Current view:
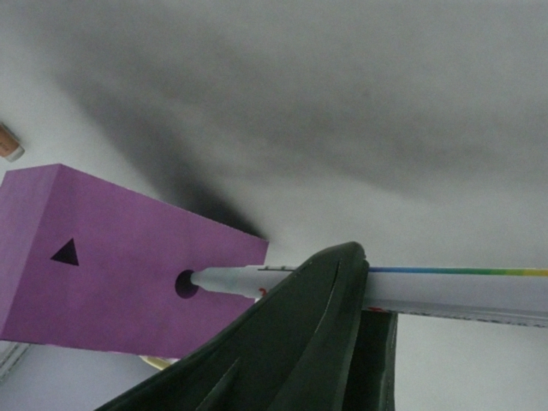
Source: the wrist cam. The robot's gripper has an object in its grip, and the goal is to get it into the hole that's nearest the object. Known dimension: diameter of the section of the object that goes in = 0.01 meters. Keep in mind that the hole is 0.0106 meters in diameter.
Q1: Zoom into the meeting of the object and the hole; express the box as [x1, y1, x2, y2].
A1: [140, 220, 260, 340]
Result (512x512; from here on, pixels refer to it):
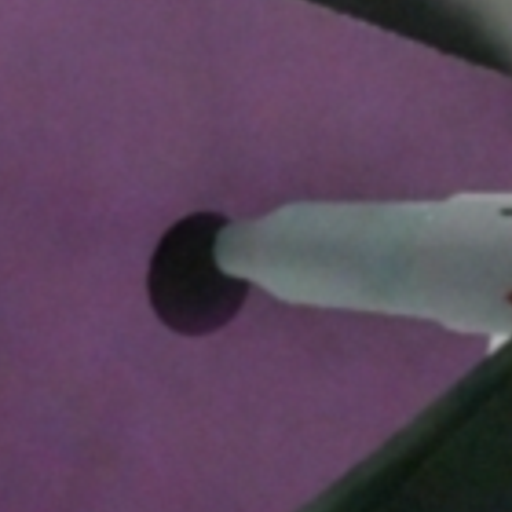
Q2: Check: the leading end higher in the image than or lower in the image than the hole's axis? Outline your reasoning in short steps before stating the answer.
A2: Leading end at (208, 247), hole at (201, 273)
Gap along the axis ≈ 0.4 mm
Pushed straight in, it lands at (206, 246)
Its miss has a component of 27.4 px toward the top of the picture
Scale that way ≈ 12.01 px/mm
Offset = 27.4 / 12.01 = 2.3 mm
Answer: Higher
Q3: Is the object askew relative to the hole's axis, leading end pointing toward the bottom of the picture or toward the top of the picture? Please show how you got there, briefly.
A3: Leading end at (208, 247)
30 mm back along its center line: (438, 260)
If it were straight, that would be at (438, 297)
The difference has a component of 35.6 px toward the top of the picture
At about 13.72 px/mm, that's 35.6 / 13.72 = 2.6 mm
Its rear end leans asin(2.6 / 30) = 5° that way, so its leading end points toward the bottom of the picture
Answer: Down
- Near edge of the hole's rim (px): (149, 262)
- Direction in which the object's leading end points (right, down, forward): [-0.70, 0.08, 0.71]
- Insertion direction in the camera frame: [-0.70, -0.01, 0.72]
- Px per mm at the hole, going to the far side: 9.8
